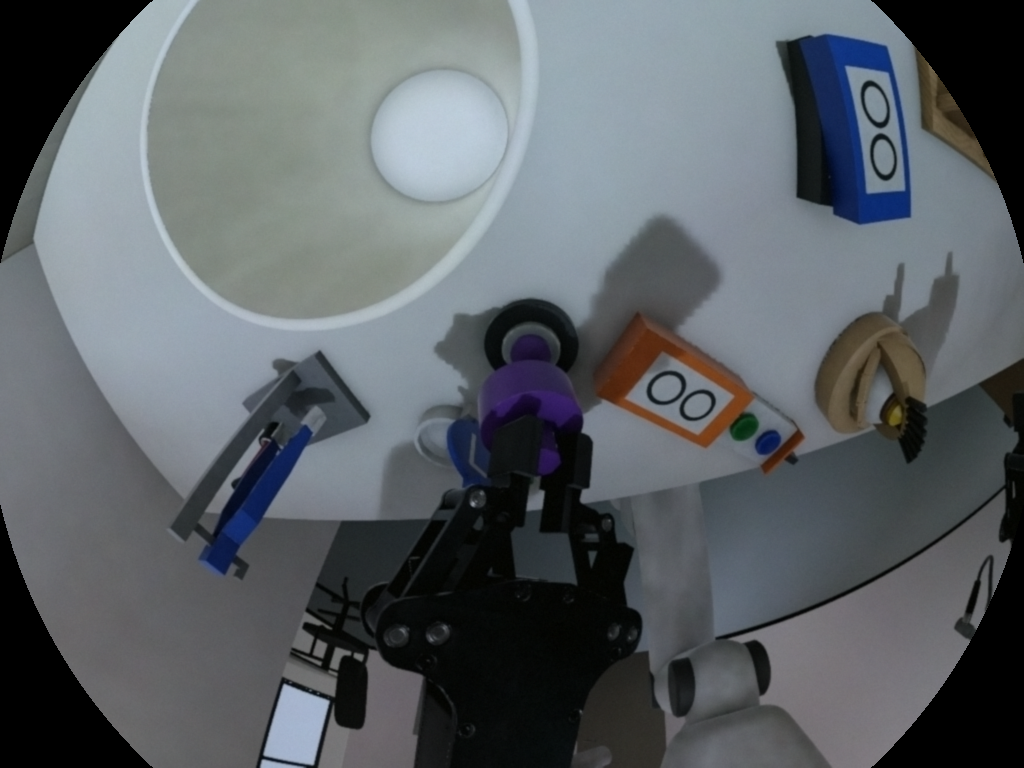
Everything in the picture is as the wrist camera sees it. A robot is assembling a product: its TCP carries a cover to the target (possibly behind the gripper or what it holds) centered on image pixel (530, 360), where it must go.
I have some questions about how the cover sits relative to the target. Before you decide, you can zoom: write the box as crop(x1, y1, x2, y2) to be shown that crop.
crop(470, 330, 660, 520)
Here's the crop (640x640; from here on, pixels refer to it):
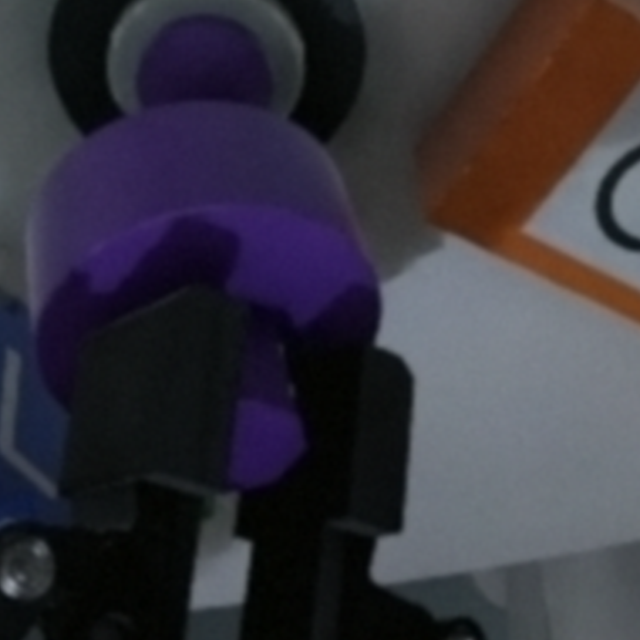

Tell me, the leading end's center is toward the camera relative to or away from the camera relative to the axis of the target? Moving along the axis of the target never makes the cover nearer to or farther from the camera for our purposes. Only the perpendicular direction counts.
toward

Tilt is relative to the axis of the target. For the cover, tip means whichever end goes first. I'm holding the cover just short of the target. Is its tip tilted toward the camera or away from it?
Toward the camera.
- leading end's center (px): [187, 231]
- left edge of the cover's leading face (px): [26, 240]
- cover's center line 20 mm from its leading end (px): [214, 356]
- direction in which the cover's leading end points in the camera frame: [-0.11, -0.63, 0.77]
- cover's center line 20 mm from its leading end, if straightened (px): [178, 346]
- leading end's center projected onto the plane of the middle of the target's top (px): [198, 87]
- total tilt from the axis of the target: 11.7°
